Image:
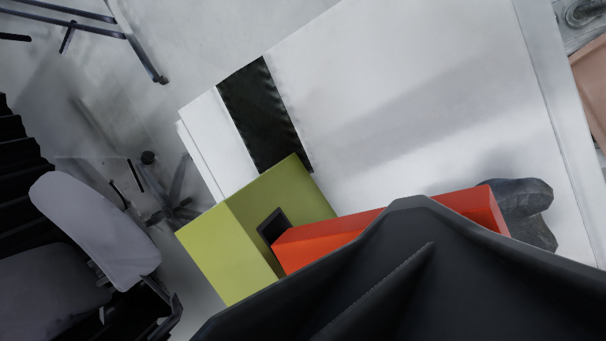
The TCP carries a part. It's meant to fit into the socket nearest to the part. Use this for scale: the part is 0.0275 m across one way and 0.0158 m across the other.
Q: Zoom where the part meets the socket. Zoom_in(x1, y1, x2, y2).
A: zoom_in(170, 131, 380, 341)
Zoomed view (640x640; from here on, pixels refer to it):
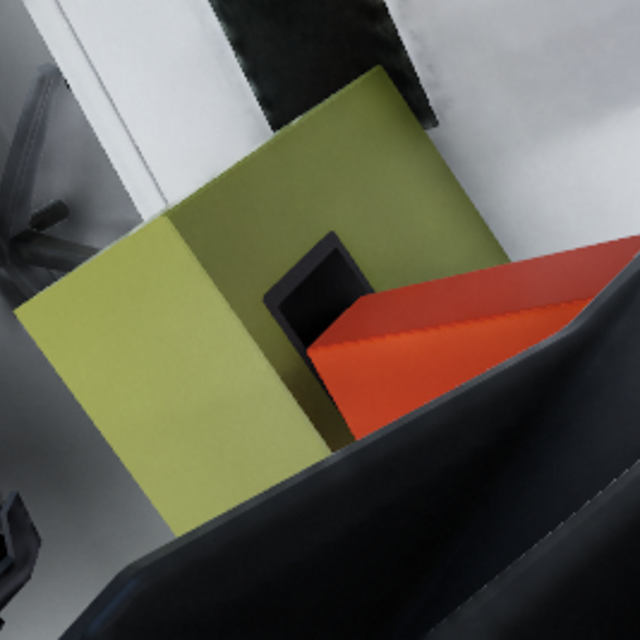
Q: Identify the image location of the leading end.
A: (371, 392)
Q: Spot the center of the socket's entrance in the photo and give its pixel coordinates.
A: (358, 348)
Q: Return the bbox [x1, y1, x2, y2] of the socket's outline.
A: [276, 246, 430, 461]
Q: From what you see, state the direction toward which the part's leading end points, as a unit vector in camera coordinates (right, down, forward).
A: [-0.73, 0.29, 0.62]
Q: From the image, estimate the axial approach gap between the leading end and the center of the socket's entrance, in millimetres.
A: 8.5 mm
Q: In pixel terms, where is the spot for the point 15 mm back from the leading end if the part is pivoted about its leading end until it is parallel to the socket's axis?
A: (439, 367)
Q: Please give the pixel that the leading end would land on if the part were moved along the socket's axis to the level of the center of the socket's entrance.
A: (336, 405)
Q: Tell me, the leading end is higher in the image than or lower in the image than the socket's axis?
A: Lower
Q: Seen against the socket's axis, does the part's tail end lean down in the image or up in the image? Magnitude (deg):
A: Down, 9 deg
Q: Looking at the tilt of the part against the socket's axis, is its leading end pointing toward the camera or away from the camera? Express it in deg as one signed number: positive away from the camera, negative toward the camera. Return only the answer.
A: 4
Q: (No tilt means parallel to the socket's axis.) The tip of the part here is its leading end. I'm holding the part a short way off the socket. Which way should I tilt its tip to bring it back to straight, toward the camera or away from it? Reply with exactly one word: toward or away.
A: toward
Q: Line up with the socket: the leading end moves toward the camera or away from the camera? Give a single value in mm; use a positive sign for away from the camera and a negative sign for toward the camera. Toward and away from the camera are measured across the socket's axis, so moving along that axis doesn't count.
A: 9.9
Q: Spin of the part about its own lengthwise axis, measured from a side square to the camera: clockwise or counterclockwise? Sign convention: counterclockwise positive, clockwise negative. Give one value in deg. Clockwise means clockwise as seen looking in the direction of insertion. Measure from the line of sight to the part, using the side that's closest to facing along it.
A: 33
